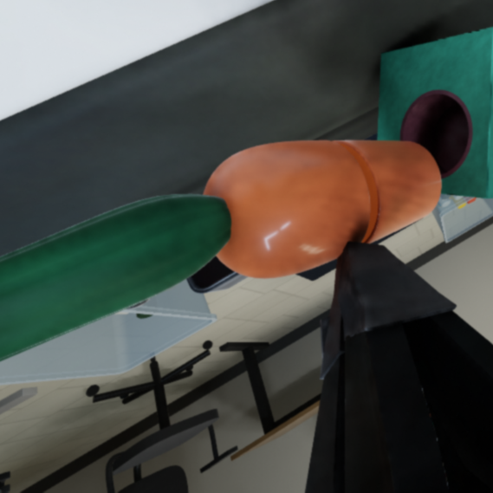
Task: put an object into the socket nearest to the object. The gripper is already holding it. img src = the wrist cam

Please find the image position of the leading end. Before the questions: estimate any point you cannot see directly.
x=408, y=180
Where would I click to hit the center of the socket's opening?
x=433, y=134
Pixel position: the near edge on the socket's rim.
x=468, y=135
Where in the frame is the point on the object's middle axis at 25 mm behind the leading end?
x=366, y=189
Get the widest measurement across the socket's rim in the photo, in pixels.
82
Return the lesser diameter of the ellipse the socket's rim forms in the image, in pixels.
65
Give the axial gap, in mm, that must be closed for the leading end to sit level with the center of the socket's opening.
18.7 mm
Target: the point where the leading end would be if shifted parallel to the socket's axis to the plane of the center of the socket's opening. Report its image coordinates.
x=435, y=180
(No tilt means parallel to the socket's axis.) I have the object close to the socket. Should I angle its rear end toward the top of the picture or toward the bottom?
Top
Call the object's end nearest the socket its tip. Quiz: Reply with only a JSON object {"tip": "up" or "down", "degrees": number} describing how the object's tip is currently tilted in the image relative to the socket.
{"tip": "up", "degrees": 7}
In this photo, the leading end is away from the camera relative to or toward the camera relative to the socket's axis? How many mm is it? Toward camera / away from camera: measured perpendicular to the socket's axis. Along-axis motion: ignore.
3.2 mm toward
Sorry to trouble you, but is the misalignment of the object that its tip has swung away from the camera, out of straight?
Yes
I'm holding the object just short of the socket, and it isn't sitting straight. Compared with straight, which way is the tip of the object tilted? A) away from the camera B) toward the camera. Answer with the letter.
A
